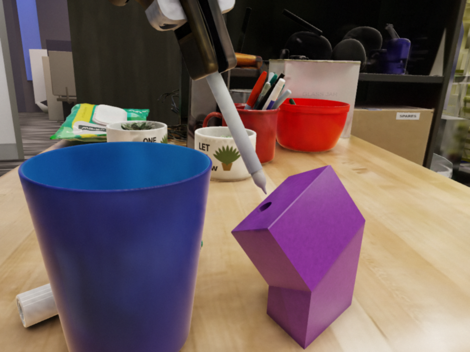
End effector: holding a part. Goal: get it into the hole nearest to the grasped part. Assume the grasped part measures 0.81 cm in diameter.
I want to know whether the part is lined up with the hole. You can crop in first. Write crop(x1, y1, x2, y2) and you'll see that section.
crop(220, 120, 320, 220)
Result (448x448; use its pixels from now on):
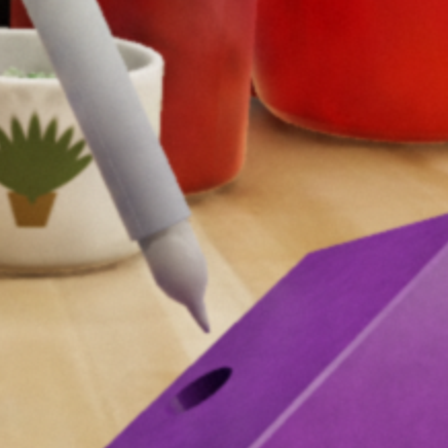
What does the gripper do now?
Swing the part's tail end 10° to the left and 6° toward the viewer, pivoting on its leading end. Shift the part 5.0 mm to the left and 4.9 mm away from the viewer. Then slide it straight in.
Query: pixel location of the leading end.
x=207, y=332
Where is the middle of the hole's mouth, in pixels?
x=198, y=391
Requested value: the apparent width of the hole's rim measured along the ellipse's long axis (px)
80
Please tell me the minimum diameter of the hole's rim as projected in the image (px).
22
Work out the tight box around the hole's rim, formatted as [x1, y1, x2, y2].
[164, 366, 232, 415]
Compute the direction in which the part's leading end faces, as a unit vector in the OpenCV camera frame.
[0.41, 0.91, 0.06]
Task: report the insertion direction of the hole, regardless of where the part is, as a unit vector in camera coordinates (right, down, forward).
[0.56, 0.81, 0.16]
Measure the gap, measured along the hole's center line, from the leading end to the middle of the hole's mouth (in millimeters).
6.9
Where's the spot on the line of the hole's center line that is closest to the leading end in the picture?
x=168, y=347
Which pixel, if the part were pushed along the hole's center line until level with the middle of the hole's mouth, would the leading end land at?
x=238, y=377
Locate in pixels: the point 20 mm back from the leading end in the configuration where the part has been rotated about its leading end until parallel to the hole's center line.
x=116, y=198
